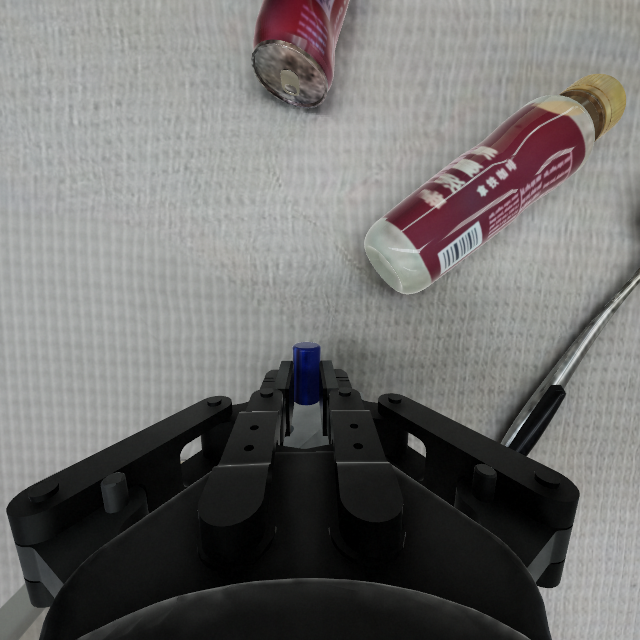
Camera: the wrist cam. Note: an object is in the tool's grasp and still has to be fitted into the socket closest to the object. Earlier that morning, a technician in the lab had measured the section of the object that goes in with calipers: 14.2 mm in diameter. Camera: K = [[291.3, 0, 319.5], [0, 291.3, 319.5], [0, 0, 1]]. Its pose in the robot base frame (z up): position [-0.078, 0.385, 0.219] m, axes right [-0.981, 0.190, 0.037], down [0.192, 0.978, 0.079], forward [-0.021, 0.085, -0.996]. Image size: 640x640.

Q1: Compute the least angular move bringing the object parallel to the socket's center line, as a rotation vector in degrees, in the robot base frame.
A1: [7, 0, 11]

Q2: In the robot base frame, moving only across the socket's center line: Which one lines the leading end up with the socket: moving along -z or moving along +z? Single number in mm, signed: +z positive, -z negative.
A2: -7.4

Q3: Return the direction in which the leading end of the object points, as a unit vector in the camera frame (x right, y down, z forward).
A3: [-0.01, 0.98, 0.19]

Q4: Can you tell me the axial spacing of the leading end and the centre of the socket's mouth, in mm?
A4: 17.9 mm

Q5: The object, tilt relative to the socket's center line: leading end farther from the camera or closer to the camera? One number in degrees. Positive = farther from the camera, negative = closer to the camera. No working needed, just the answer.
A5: 8

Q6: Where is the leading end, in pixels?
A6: (306, 399)

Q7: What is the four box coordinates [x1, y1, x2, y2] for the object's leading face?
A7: [293, 393, 319, 405]

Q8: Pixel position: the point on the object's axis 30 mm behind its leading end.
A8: (306, 345)

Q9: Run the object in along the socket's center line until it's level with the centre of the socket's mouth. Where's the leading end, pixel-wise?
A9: (313, 430)

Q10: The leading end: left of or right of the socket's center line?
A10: right

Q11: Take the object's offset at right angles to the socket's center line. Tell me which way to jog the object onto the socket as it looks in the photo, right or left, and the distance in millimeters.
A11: Left, 19.3 millimeters

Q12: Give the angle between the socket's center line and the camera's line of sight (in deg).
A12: 66°

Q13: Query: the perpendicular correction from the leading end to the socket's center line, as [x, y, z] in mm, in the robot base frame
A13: [20.5, 0.0, -7.4]

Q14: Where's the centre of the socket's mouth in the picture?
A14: (277, 432)

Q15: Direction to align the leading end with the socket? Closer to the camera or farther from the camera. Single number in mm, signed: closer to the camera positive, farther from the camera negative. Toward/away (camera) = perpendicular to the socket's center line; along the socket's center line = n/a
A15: -10.2

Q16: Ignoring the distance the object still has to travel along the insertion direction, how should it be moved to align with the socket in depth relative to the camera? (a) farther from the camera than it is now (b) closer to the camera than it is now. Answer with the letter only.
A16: a

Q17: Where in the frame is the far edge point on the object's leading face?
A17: (304, 393)

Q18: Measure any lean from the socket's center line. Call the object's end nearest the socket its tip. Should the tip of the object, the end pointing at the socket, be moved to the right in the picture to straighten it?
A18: Yes

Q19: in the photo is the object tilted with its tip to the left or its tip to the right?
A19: left

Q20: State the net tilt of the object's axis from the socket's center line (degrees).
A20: 13°
